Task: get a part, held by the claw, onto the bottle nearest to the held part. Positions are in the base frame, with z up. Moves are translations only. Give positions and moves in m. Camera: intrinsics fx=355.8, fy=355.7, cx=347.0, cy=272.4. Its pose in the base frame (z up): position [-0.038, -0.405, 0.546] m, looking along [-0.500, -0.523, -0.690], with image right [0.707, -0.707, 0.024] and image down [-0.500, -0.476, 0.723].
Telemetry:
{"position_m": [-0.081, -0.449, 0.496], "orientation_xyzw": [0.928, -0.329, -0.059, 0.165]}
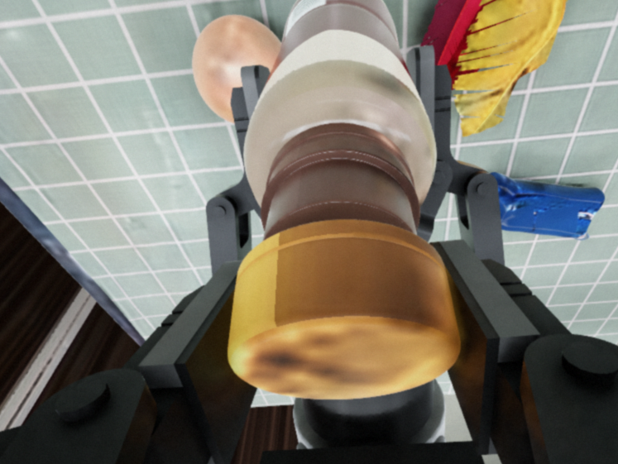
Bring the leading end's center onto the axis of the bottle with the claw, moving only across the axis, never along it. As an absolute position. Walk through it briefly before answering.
Now at [-0.081, -0.449, 0.496]
Move by [-0.002, -0.001, 0.000]
x: -0.081 - 0.002 = -0.083
y: -0.449 - 0.001 = -0.450
z: 0.496 + 0.000 = 0.496
So: [-0.083, -0.450, 0.496]
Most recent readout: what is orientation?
[0.928, -0.329, -0.059, 0.165]
